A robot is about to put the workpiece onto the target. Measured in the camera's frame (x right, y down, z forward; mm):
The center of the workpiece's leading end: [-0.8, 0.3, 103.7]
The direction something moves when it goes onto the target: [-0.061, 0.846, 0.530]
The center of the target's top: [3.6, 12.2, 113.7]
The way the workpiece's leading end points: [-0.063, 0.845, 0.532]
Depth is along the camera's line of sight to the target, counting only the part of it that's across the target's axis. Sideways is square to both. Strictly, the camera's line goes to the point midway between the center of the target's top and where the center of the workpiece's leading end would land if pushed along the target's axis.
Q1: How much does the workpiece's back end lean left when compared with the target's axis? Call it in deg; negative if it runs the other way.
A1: 0

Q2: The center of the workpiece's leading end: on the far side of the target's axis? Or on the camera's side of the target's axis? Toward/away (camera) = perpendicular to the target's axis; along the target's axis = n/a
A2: camera's side

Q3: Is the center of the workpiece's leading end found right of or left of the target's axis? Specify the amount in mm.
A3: left, 5.2 mm
